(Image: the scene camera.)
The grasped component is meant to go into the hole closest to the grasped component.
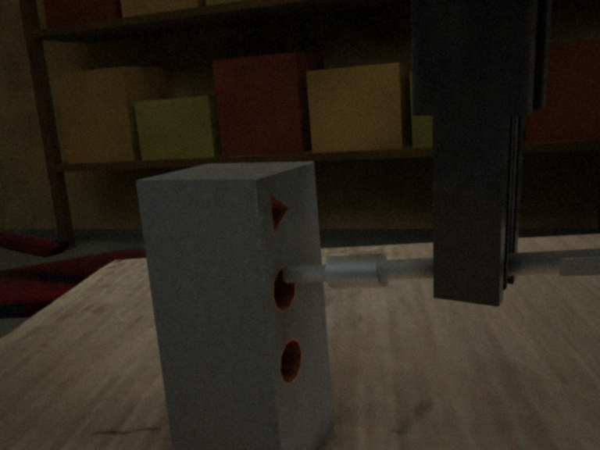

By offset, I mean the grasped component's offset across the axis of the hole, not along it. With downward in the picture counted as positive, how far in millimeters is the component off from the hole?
-4.0 mm
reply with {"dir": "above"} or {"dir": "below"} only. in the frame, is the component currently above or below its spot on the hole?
{"dir": "above"}
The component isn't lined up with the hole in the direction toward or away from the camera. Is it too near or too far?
Too near
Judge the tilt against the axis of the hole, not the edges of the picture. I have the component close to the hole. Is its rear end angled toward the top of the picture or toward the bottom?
Top
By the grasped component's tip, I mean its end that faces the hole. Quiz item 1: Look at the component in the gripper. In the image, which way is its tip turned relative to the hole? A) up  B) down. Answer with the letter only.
B
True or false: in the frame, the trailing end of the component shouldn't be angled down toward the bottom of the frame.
False
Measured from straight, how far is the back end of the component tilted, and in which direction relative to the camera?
3°, toward the camera
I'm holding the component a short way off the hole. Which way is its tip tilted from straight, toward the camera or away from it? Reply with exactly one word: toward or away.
away
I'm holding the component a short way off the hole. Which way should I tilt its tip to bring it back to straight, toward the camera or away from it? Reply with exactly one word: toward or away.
toward
